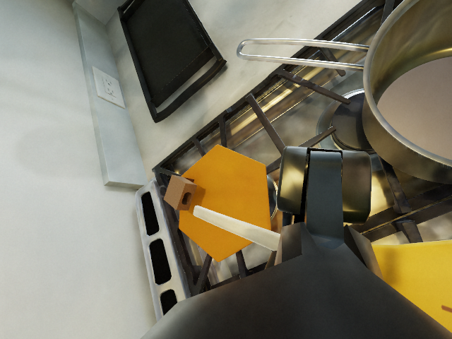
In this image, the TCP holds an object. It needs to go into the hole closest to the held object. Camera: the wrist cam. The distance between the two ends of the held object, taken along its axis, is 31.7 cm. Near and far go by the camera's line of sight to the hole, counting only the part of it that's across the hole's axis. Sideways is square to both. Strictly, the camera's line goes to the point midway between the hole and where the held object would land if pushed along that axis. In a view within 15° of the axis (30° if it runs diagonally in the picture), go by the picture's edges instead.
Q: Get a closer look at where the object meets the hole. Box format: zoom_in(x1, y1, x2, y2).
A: zoom_in(150, 160, 250, 260)
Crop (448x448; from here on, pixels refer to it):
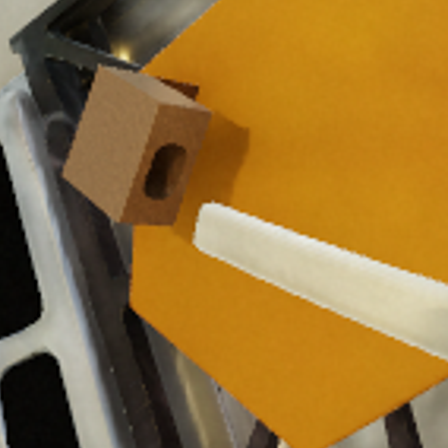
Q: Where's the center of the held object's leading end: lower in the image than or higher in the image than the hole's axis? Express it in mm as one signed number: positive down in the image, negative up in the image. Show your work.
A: Leading end at (203, 224), hole at (165, 171)
Gap along the axis ≈ 27.5 mm
Pushed straight in, it lands at (159, 191)
Its miss has a component of 19.5 px down in the image
Scale that way ≈ 3.03 px/mm
Offset = 19.5 / 3.03 = 6.4 mm
=> 6.4
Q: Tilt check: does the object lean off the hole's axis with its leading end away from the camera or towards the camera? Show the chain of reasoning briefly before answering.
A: If it were straight, the object would be seen about 43° from end-on
It's seen about 33° from end-on
Its tail end leans 43 - 33 = 10° towards the camera, so its leading end points away from the camera
=> Away
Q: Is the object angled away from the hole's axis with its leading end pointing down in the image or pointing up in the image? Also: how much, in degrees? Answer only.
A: Down, 8°
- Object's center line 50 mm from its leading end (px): (295, 260)
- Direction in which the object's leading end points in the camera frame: [-0.63, -0.04, 0.78]
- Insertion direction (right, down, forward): [-0.66, -0.26, 0.71]
